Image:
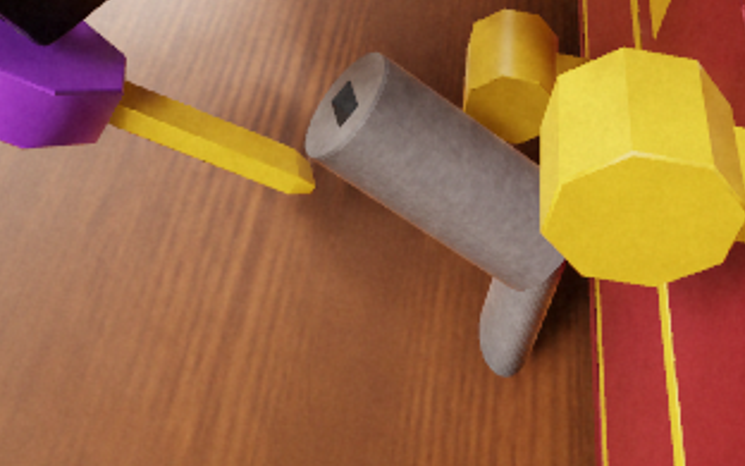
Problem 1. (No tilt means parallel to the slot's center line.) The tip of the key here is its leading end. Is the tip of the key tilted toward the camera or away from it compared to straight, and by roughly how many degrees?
Toward the camera, 3°
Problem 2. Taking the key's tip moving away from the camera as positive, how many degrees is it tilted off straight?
-3°
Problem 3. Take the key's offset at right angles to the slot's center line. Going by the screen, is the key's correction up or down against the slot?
The correction is up on the screen.
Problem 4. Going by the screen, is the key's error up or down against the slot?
The error is down on the screen.
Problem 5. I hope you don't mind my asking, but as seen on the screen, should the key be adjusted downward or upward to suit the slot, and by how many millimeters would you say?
Upward, 10.7 mm
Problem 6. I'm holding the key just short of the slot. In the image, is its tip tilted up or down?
Up
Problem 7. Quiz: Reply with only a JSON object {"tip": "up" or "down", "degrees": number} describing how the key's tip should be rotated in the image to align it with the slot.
{"tip": "down", "degrees": 10}
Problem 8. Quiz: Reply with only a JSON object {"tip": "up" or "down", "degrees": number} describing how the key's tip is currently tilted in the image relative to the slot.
{"tip": "up", "degrees": 10}
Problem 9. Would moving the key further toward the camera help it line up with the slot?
No
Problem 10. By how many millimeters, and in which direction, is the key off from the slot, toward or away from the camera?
6.7 mm toward the camera
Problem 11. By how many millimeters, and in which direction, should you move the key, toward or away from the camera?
6.7 mm away from the camera
